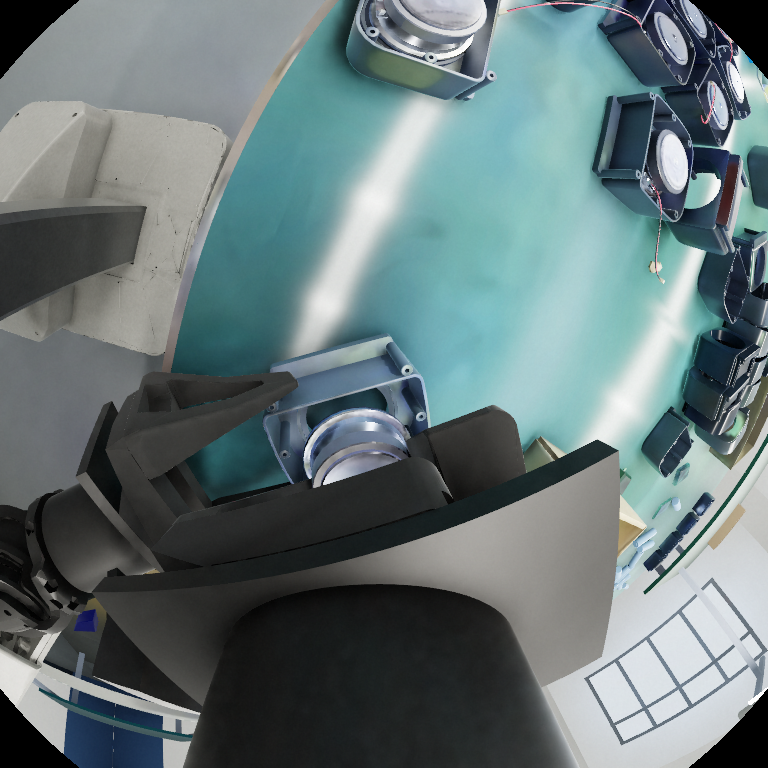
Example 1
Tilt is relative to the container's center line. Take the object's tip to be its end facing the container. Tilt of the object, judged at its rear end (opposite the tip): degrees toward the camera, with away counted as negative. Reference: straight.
4.5°

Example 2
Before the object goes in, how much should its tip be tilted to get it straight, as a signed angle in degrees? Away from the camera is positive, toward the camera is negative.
-4.5°
